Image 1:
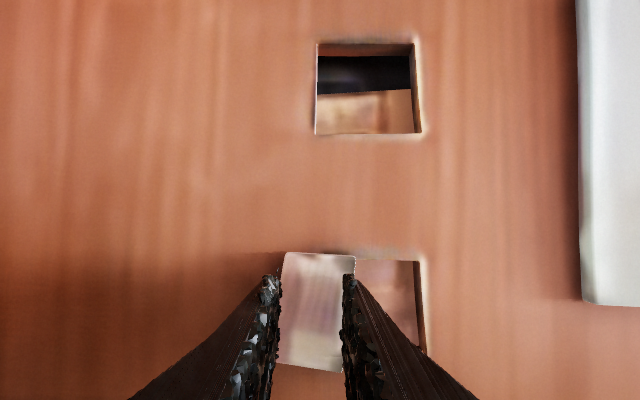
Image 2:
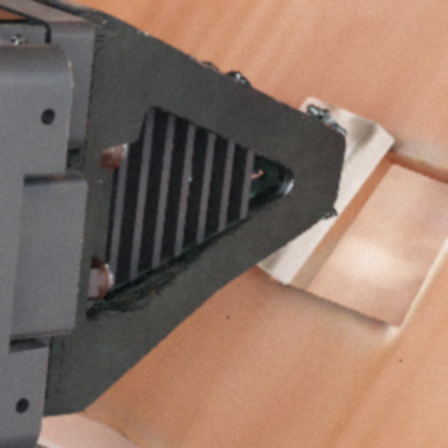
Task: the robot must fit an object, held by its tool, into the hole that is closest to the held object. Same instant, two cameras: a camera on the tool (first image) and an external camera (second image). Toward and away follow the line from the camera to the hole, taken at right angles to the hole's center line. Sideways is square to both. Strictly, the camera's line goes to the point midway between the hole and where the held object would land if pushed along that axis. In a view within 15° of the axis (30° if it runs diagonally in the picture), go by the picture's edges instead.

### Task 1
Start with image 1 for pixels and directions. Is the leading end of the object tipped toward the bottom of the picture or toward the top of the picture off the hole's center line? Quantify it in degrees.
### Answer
down, 1 deg
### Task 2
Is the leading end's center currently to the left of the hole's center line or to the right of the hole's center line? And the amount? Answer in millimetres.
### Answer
left, 17.5 mm
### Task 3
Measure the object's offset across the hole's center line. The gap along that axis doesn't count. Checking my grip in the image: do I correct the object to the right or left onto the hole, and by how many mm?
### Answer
Right, 17.5 mm
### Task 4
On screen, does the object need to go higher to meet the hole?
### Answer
No
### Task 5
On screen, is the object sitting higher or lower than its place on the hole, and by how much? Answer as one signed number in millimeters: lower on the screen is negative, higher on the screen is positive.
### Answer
+1.2 mm
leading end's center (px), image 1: [311, 305]
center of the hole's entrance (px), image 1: [367, 306]
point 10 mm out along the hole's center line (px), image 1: [371, 315]
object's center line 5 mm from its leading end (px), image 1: [311, 308]
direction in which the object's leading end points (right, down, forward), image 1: [-0.01, 0.09, 1.00]
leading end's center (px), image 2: [309, 193]
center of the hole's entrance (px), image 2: [375, 229]
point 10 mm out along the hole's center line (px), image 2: [342, 203]
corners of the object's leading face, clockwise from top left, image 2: [329, 103], [397, 140], [288, 287], [224, 244]
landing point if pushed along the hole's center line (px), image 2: [319, 202]
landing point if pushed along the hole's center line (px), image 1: [312, 302]
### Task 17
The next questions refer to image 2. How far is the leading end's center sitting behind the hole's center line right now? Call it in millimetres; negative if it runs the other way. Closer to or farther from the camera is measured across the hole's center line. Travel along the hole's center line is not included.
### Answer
17.4
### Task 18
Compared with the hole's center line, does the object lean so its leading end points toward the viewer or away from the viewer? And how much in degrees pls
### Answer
away, 1 deg
